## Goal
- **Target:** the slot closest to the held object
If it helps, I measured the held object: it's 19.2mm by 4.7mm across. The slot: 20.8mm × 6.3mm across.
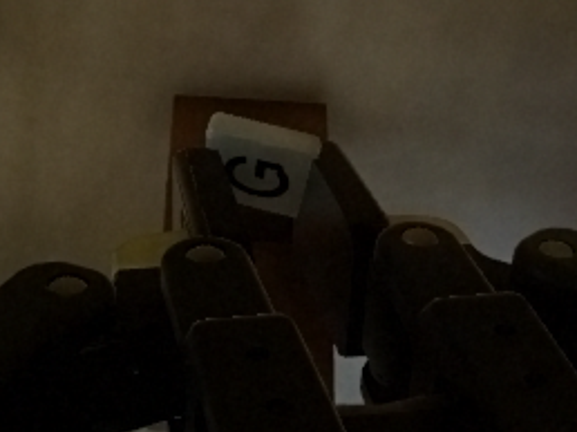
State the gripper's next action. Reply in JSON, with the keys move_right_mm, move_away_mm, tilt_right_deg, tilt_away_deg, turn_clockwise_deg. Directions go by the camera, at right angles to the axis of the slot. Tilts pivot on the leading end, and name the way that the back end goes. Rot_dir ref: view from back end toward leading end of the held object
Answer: {"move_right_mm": -0.4, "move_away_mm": 0.0, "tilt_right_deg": 1, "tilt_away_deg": -1, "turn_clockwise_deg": -14}
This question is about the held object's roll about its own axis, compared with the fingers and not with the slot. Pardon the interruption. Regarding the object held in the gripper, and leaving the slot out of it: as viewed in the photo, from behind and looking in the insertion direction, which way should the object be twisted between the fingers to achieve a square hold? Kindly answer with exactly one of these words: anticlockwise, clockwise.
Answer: anticlockwise
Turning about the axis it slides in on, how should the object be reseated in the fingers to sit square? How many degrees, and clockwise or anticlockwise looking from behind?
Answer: 23.0 degrees anticlockwise
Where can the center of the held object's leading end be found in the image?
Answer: (255, 199)
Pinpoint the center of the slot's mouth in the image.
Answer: (249, 227)
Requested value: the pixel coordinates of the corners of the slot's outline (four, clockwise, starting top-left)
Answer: (195, 210), (303, 216), (303, 244), (193, 237)
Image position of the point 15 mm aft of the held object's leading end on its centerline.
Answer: (262, 147)
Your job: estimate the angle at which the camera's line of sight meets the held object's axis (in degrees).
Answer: 35.7°
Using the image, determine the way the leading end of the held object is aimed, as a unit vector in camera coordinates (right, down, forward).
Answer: [0.05, 0.61, 0.79]
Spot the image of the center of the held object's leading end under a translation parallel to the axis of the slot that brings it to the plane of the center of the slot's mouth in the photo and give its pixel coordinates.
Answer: (251, 227)
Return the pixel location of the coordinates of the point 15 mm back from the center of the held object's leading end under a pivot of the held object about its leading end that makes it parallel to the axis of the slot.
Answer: (263, 148)
